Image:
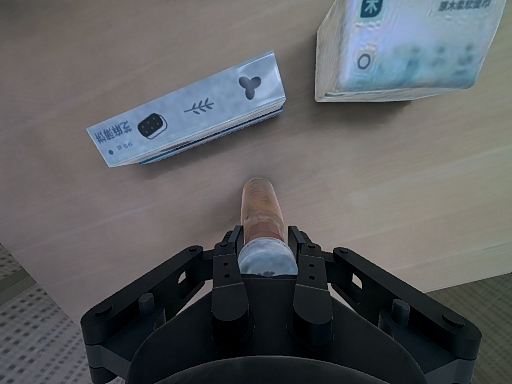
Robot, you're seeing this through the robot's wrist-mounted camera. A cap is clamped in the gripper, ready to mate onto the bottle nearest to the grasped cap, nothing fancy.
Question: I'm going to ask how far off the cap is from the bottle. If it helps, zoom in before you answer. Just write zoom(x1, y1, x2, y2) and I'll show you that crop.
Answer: zoom(230, 210, 330, 310)
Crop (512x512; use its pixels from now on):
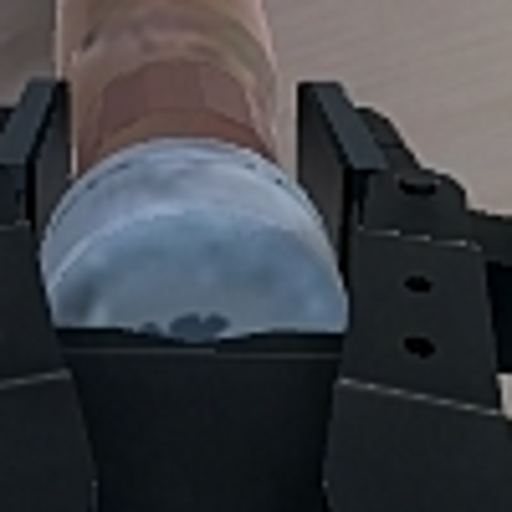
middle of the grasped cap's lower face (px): (185, 274)
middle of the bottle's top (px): (178, 198)
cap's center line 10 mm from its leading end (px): (188, 321)
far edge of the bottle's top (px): (184, 286)
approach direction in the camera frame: [0.01, -0.30, 0.96]
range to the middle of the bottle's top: 14.7 cm
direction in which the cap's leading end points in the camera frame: [0.02, -0.16, 0.99]
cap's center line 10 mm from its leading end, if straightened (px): (188, 330)
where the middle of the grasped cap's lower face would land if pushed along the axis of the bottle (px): (179, 181)
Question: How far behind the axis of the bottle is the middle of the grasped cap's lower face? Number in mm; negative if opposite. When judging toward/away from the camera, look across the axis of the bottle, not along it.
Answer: -3.2
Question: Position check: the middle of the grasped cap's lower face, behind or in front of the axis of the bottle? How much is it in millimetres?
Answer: 3.2 mm in front
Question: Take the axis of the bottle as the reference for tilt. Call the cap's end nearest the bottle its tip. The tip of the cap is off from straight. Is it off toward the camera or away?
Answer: away
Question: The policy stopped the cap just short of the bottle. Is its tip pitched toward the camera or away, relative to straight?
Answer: Its tip is pitched away from the camera.
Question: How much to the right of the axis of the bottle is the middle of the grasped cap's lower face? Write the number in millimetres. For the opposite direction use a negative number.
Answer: 0.2
